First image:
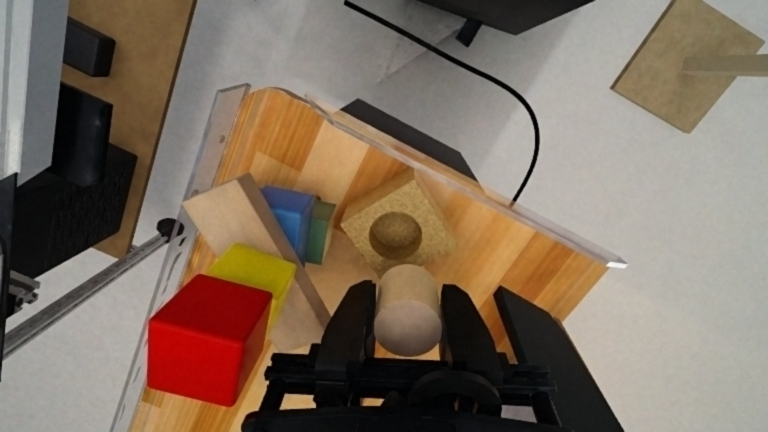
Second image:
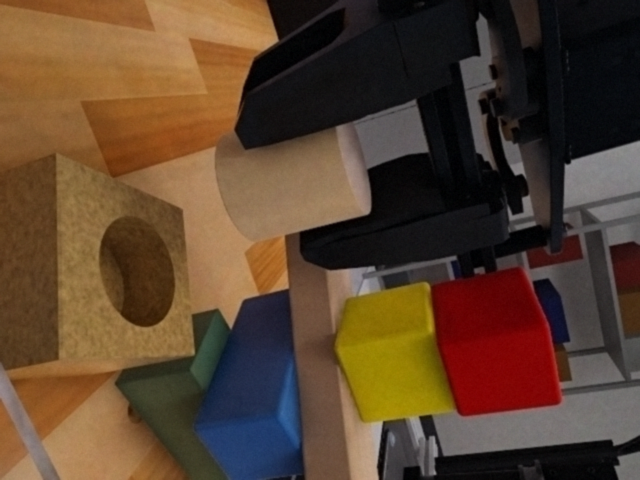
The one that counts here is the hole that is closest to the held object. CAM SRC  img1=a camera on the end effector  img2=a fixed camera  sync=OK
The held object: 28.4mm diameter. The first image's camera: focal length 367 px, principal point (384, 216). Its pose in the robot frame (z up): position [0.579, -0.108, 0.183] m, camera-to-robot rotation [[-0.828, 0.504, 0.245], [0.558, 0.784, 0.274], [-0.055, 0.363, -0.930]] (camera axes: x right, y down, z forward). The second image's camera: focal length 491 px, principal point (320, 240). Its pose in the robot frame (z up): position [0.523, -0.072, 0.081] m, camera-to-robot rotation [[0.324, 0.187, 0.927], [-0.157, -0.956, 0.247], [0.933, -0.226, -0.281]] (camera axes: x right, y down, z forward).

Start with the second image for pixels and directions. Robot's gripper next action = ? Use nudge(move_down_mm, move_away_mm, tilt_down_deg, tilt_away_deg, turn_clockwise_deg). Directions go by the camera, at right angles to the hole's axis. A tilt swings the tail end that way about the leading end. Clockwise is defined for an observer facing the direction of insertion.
nudge(13.7, -7.1, 0, 0, 0)
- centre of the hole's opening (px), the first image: (395, 236)
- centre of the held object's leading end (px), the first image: (407, 289)
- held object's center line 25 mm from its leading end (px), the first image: (407, 322)
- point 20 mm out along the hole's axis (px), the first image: (394, 253)
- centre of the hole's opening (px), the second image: (140, 270)
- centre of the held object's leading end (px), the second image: (243, 187)
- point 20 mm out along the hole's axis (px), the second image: (207, 254)
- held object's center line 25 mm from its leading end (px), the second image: (335, 161)
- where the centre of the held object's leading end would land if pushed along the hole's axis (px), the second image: (141, 217)
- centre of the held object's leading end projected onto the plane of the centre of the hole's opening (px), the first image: (407, 259)
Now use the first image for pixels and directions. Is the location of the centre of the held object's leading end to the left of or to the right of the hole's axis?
right
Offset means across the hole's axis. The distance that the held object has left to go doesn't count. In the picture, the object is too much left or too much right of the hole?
Too much right
